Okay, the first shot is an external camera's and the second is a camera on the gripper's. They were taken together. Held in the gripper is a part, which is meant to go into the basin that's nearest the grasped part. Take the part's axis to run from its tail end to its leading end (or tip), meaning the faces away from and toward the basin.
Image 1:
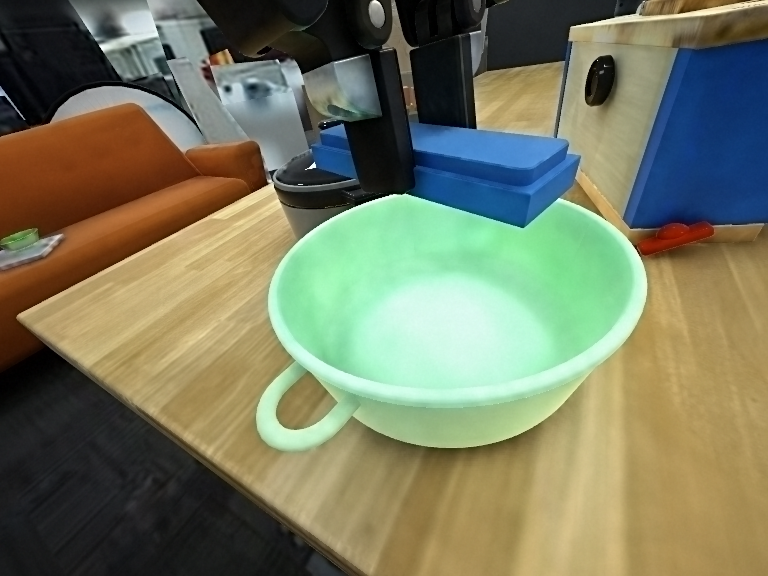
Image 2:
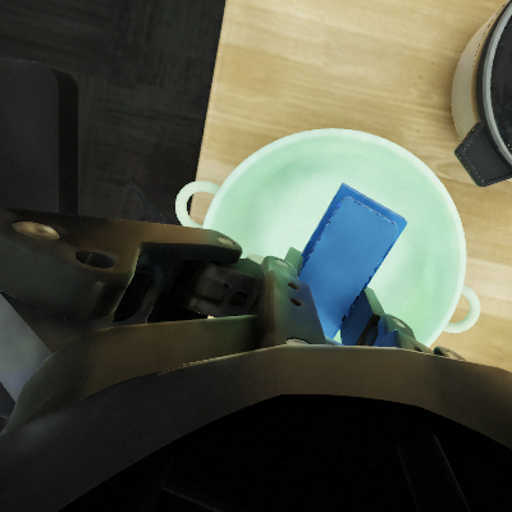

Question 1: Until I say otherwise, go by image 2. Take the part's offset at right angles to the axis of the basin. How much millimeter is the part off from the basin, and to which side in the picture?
5.8 mm to the left
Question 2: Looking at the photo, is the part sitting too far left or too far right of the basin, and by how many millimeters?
Too far left, 5.8 mm
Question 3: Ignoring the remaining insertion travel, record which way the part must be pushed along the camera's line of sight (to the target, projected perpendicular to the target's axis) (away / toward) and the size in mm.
Away, 1.9 mm
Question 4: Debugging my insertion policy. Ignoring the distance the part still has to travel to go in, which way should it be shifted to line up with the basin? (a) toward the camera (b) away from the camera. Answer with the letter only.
b
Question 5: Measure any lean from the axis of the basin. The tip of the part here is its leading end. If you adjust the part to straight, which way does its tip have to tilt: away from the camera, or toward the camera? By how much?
Away from the camera, 3 degrees
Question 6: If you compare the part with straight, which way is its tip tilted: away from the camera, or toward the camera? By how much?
Toward the camera, 3 degrees
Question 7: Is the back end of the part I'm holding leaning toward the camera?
No.
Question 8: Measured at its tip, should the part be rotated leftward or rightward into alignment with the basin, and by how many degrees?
Leftward, 2°
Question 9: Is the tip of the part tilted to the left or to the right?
The tip is tilted to the right.
